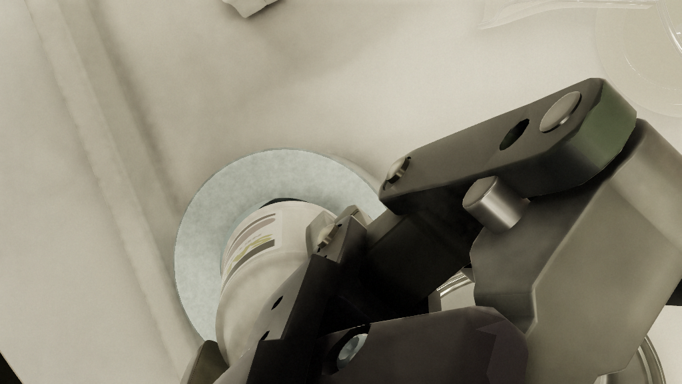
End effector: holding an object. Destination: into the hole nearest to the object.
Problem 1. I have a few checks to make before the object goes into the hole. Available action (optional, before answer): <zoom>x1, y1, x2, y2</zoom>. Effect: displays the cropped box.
<zoom>160, 54, 490, 384</zoom>
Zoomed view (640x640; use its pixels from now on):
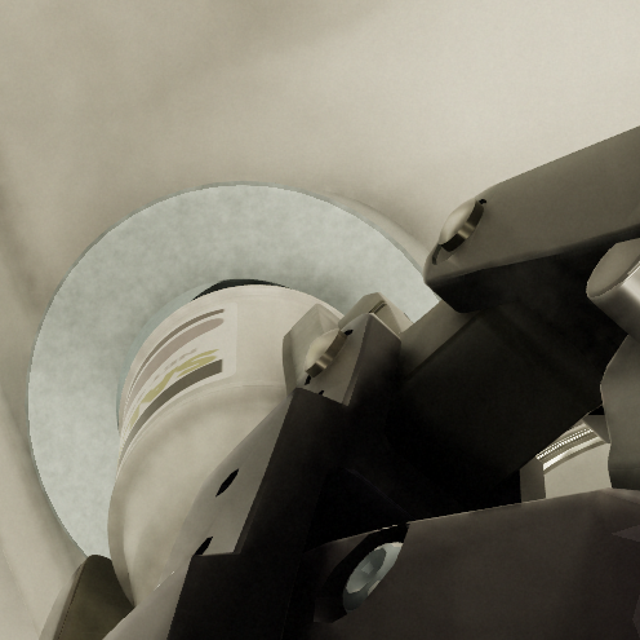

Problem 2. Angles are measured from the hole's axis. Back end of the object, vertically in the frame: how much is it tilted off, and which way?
6.9°, down

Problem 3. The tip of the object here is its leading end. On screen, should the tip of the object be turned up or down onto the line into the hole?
down

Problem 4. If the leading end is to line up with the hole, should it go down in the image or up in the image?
down

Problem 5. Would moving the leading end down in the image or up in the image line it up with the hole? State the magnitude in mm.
down, 0.6 mm

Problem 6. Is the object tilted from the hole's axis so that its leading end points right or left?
left

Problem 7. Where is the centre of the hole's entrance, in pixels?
(243, 409)

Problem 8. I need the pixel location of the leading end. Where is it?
(257, 417)

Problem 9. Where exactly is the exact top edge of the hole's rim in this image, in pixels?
(242, 278)

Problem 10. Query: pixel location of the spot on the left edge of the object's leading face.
(120, 422)

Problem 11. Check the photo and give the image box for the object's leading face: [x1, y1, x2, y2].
[121, 285, 390, 544]

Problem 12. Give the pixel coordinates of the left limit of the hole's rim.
(116, 407)

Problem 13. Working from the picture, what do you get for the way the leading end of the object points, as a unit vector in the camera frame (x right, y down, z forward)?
[-0.08, -0.17, 0.98]

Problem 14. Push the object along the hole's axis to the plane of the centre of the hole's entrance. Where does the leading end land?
(268, 406)

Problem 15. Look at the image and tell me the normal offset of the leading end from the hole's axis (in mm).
4.7 mm
